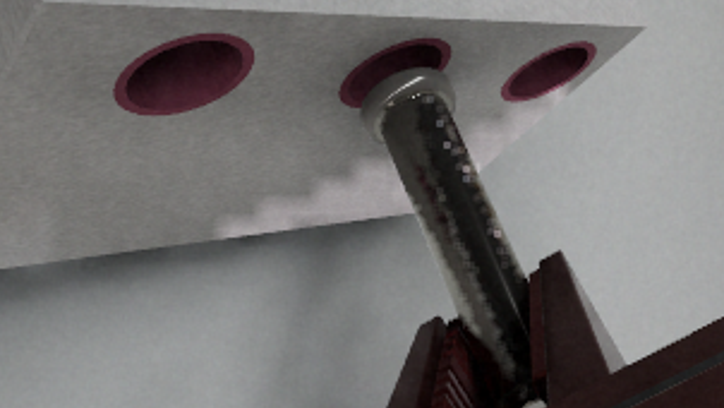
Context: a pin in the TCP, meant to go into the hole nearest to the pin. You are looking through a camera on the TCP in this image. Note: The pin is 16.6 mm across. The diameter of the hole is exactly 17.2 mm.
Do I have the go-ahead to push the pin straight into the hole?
No. Swing the pin's tail end 13.2° away from the viewer, pivoting on its leading end. Then guide it straight in.
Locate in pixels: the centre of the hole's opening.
(395, 74)
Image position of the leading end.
(405, 99)
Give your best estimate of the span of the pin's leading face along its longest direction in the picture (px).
98
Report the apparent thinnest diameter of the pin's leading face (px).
59
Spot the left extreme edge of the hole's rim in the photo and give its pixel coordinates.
(349, 96)
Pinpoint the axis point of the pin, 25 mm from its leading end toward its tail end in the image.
(457, 218)
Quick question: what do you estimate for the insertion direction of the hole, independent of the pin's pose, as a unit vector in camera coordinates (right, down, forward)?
[-0.40, -0.89, 0.23]
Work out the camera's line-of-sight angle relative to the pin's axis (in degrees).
53.5
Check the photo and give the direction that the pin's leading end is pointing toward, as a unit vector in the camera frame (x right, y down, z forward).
[-0.35, -0.83, 0.44]
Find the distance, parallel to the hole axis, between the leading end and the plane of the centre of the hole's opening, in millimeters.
5.0 mm
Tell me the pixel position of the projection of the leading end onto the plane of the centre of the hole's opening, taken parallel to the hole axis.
(393, 74)
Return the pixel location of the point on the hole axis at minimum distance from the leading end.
(407, 99)
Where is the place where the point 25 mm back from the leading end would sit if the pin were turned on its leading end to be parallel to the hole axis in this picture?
(465, 230)
